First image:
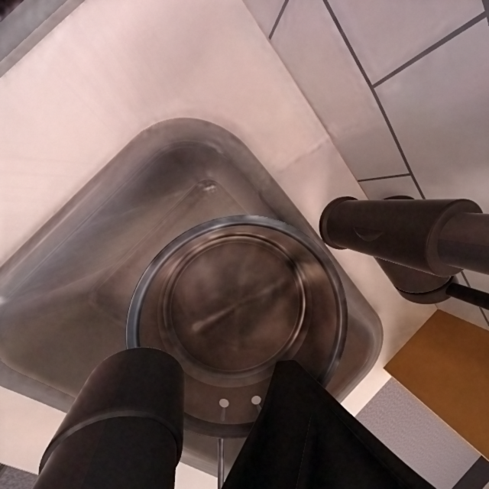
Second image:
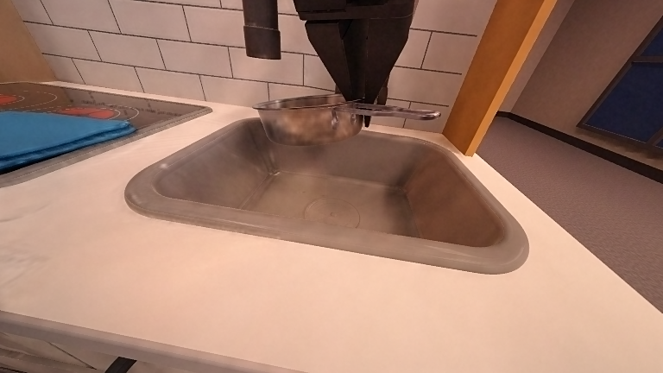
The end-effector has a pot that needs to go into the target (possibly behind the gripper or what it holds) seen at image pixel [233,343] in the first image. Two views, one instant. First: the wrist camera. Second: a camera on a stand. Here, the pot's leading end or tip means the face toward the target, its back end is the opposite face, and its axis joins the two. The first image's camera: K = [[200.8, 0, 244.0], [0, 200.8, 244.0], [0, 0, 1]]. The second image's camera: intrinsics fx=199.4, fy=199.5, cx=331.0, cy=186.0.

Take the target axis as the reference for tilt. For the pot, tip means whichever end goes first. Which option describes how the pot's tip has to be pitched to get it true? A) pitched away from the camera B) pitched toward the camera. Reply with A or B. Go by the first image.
B
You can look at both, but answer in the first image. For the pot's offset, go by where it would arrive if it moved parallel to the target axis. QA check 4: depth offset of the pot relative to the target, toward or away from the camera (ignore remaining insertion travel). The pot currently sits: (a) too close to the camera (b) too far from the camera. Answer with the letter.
a
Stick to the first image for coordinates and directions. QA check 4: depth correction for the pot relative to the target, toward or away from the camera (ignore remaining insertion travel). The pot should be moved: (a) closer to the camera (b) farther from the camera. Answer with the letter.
b
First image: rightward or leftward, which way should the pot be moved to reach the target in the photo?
leftward
